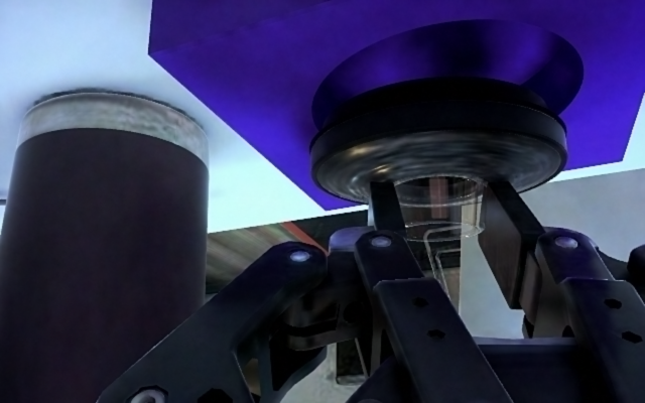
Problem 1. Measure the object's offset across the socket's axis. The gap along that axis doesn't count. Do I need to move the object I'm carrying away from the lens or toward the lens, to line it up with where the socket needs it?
I need to move it toward the lens.
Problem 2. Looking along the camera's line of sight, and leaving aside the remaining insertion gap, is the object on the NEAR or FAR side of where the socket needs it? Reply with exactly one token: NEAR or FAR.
FAR
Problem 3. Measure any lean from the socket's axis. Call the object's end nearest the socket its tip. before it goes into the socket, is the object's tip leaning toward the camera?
yes
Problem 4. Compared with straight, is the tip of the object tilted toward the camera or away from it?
The tip is tilted 4° toward the camera.
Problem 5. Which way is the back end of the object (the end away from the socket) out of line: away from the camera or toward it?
Away from the camera
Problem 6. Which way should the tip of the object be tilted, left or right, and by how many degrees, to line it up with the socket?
Left, 4 degrees
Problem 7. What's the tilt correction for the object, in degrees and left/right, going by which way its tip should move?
4° left
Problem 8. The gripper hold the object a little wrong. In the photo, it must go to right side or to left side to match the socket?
Right side
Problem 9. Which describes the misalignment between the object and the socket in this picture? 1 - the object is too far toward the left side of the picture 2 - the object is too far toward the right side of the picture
1
